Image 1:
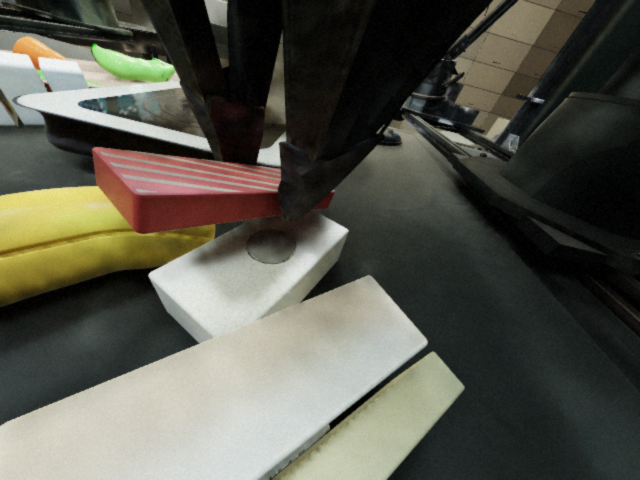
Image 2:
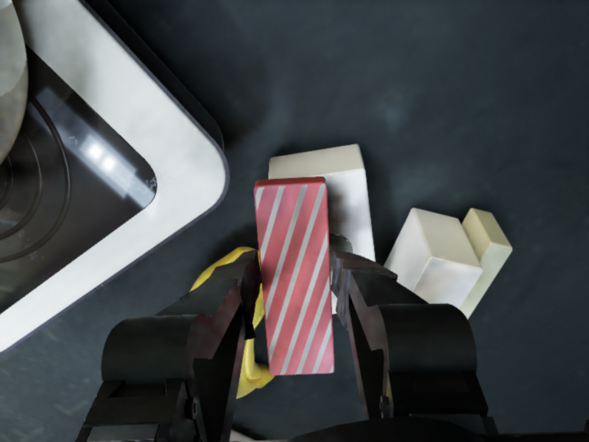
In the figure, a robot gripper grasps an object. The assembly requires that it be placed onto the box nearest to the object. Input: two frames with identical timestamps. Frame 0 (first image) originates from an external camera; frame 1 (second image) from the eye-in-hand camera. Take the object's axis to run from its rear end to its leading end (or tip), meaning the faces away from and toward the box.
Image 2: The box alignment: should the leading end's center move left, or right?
Right

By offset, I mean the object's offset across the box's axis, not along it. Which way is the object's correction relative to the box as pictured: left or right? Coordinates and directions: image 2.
Right

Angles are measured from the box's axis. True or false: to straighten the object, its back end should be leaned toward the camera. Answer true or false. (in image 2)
false
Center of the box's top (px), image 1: (272, 244)
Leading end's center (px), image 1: (250, 200)
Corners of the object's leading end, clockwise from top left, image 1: (94, 183), (293, 187), (328, 208), (137, 236)
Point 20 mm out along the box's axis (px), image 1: (275, 199)
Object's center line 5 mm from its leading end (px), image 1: (253, 187)
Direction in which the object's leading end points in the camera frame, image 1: [-0.36, 0.83, 0.44]
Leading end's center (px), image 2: (296, 274)
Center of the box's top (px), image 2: (329, 253)
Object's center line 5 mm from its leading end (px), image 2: (296, 280)
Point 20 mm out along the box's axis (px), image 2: (332, 287)
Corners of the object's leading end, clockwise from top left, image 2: (255, 179), (325, 175), (333, 359), (271, 362)
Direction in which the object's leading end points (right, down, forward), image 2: [0.02, -0.31, 0.95]
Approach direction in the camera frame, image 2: [0.00, -0.56, 0.83]
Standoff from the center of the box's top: 12.5 mm
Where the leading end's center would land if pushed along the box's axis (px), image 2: (296, 254)
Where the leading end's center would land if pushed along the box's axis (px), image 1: (251, 226)

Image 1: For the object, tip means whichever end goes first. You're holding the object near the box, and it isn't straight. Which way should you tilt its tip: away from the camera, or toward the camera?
away

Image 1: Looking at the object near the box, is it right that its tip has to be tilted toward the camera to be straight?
No

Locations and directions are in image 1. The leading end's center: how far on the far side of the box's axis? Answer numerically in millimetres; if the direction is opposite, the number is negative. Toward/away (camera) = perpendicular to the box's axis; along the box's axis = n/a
10.3

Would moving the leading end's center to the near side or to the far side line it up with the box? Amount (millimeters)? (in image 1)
10.3 mm to the near side
